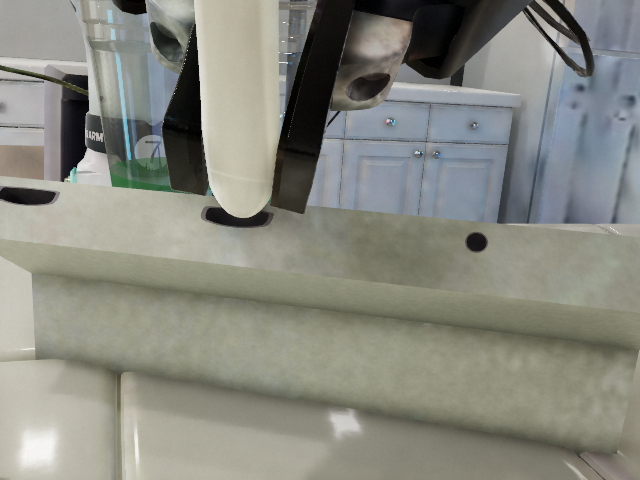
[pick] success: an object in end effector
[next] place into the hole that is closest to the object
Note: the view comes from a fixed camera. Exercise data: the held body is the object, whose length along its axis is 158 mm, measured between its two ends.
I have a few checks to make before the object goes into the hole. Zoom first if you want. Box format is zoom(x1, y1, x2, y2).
zoom(70, 20, 340, 290)
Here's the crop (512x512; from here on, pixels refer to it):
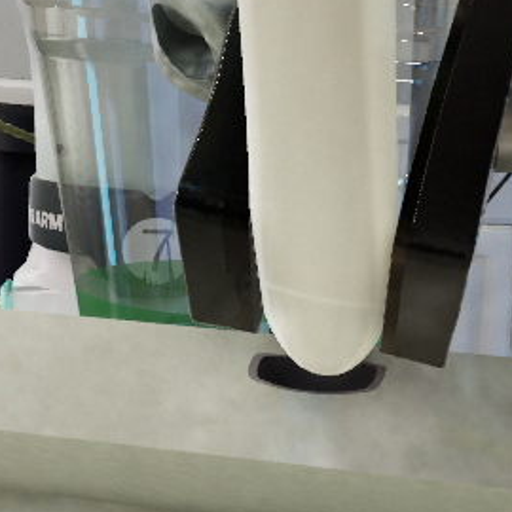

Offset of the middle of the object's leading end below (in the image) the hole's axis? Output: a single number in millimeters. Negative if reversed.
2.7

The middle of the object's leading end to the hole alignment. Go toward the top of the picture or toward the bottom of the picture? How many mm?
up, 2.7 mm
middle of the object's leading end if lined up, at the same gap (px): [297, 348]
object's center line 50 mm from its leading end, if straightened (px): [158, 119]
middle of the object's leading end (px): [324, 368]
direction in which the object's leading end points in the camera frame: [-0.11, 0.34, 0.94]
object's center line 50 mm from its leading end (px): [320, 125]
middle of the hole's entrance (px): [315, 375]

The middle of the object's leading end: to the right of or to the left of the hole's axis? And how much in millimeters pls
right, 3.3 mm

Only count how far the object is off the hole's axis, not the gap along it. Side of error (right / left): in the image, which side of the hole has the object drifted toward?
Right
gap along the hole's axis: 8.1 mm

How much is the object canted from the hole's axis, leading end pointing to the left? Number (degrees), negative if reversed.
14.4

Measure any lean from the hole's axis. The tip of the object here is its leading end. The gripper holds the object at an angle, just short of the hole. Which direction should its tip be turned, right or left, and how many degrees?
Right, 14.4 degrees
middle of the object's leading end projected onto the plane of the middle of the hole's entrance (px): [341, 394]
